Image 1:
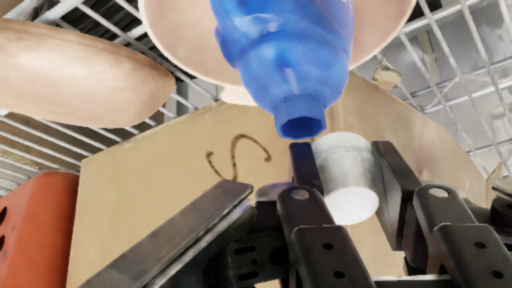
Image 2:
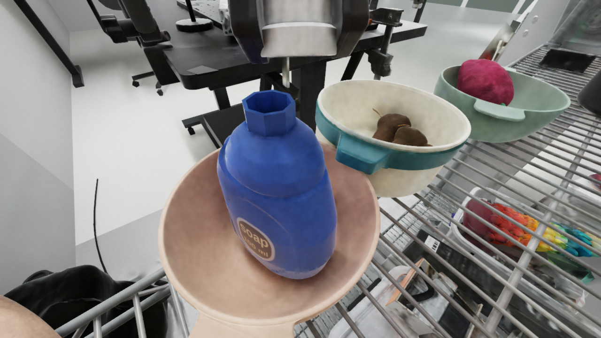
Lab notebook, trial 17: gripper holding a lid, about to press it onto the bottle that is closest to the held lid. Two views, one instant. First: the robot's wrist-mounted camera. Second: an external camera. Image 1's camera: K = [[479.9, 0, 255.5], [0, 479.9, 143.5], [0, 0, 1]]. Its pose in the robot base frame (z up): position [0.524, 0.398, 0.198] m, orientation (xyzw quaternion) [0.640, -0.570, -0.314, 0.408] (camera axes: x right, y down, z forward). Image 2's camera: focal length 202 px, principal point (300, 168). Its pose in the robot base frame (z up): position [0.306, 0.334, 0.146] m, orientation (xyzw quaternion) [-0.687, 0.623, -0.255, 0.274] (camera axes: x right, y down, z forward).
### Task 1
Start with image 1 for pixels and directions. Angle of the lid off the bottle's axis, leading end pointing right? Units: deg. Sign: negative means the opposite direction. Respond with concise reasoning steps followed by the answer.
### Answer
Leading end at (337, 156)
20 mm back along its center line: (347, 200)
If it were straight, that would be at (345, 209)
The difference has a component of 2.5 px right
At about 3.06 px/mm, that's 2.5 / 3.06 = 0.8 mm
Its tail end leans asin(0.8 / 20) = 2° that way, so its leading end points left
Answer: -2
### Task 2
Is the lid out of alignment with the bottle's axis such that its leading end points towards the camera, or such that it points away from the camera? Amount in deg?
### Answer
Away, 18°
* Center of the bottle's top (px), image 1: (301, 127)
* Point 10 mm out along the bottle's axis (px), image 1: (304, 151)
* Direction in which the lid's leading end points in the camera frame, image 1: [-0.05, -0.70, 0.72]
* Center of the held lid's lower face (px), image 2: (298, 56)
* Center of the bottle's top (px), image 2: (268, 101)
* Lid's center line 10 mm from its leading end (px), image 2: (297, 18)
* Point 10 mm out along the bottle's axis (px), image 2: (265, 72)
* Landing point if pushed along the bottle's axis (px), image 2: (298, 97)
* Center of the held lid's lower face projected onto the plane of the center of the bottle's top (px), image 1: (331, 122)
